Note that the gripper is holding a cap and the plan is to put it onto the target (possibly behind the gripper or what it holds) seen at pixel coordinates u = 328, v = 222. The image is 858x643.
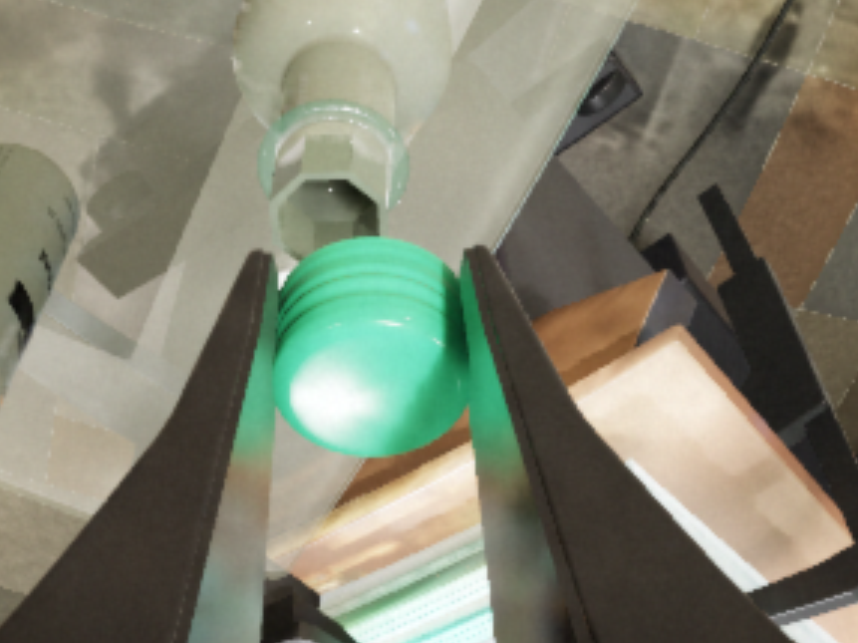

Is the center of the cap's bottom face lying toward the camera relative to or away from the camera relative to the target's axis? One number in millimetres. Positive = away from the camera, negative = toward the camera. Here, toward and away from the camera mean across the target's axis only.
-5
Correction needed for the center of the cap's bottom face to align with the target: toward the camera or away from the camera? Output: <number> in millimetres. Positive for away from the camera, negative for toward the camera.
5
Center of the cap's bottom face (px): (371, 312)
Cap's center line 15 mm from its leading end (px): (372, 387)
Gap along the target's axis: 30 mm
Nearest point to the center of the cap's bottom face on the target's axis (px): (319, 339)
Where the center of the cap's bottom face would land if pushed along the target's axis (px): (372, 197)
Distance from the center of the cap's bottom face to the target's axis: 9 mm
